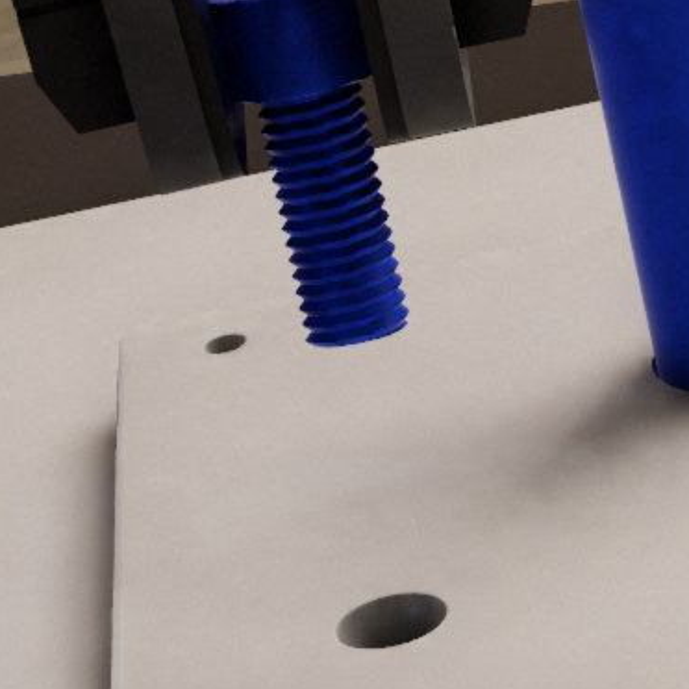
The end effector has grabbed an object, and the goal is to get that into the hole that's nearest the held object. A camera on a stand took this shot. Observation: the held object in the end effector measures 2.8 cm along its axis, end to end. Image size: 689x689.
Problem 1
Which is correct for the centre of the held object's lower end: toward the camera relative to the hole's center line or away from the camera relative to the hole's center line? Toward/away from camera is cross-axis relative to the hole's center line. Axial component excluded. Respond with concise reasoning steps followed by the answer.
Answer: Lower end at [358, 333], hole at [390, 619]
Gap along the axis ≈ 25.9 mm
Pushed straight in, it lands at [427, 626]
Its miss has a component of 15.0 px toward the camera
Scale that way ≈ 5.55 px/mm
Offset = 15.0 / 5.55 = 2.7 mm
Answer: toward
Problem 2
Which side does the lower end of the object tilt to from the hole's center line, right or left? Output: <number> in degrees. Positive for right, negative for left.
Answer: -1
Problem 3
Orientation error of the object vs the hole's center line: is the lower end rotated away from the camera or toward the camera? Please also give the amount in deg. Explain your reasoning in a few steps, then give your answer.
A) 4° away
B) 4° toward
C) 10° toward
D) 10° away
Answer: If it were straight, the object would be seen about 67° from end-on
It's seen about 77° from end-on
Its top leans 77 - 67 = 10° away from the camera, so its lower end points toward the camera
Answer: C
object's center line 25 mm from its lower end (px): [292, 19]
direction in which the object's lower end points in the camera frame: [0.21, 0.94, 0.27]
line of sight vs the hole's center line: 64°
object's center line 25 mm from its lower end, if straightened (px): [289, 36]
